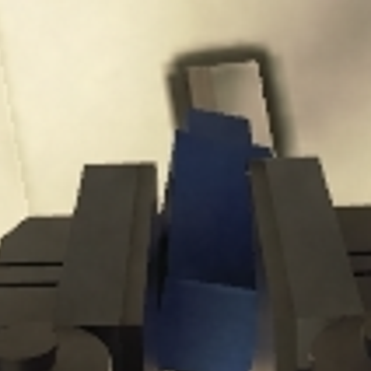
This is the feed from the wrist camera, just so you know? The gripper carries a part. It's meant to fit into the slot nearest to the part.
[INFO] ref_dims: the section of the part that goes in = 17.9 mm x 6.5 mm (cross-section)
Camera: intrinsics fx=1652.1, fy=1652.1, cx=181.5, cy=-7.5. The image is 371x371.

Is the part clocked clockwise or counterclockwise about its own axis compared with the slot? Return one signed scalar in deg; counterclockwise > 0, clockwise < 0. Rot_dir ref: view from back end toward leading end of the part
-20
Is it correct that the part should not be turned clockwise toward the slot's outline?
Yes
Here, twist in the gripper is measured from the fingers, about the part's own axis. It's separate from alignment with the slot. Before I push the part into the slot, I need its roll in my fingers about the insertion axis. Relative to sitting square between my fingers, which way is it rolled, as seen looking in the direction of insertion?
Clockwise
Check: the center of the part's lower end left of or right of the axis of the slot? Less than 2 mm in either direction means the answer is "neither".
neither
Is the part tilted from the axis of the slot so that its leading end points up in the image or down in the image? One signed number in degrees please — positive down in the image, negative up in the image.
-11
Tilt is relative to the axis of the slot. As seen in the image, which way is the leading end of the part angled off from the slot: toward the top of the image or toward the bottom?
top
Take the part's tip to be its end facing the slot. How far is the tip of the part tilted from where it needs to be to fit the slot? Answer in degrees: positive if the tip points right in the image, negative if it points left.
-15°
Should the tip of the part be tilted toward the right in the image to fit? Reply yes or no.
yes
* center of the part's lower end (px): (204, 191)
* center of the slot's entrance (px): (235, 154)
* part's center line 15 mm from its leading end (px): (207, 266)
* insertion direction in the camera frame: [0.27, -0.16, 0.95]
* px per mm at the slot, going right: 9.0
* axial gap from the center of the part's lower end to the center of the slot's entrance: 13.3 mm
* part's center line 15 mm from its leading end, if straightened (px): (162, 235)
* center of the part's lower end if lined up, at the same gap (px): (204, 187)
